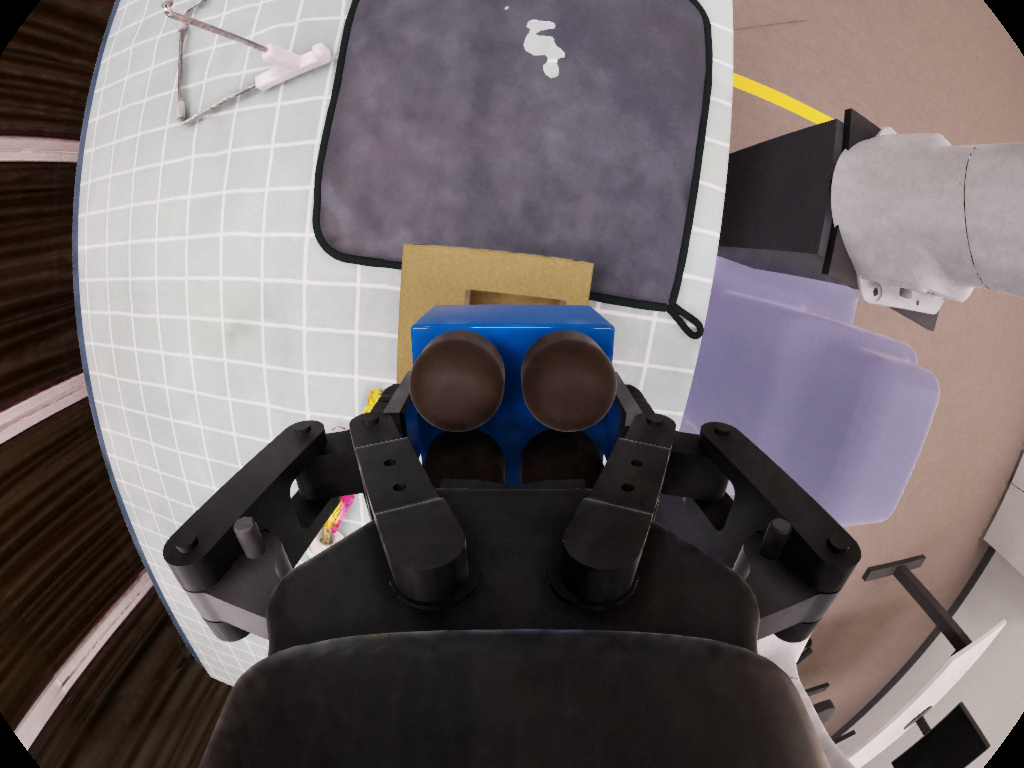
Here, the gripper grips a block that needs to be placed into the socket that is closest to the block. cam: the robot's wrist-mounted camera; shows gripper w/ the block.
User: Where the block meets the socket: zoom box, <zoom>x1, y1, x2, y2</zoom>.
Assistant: <zoom>400, 180, 730, 510</zoom>
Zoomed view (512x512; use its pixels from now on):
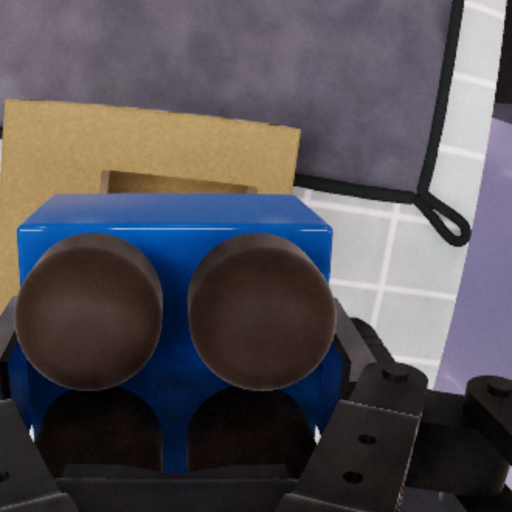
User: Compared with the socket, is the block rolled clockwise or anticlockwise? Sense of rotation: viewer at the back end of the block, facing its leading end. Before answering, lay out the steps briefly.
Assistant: Across its leading end, its midline runs from (55, 311) to (291, 311)
Matched to the socket, that would run from (55, 299) to (290, 323)
So it's rolled about 6° anticlockwise
So: anticlockwise
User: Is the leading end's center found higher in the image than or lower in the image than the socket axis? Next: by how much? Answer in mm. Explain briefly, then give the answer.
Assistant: Leading end at (173, 311), socket at (171, 254)
Gap along the axis ≈ 102.3 mm
Pushed straight in, it lands at (175, 232)
Its miss has a component of 21.3 px toward the top of the picture
Scale that way ≈ 2.37 px/mm
Offset = 21.3 / 2.37 = 9.0 mm
So: 9.0 mm higher
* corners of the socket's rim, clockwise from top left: (101, 169), (258, 187), (237, 334), (89, 318)
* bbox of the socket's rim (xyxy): [89, 169, 258, 334]
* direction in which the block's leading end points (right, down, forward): [-0.01, -0.34, 0.94]
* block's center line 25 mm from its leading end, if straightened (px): (173, 346)
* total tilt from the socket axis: 1°
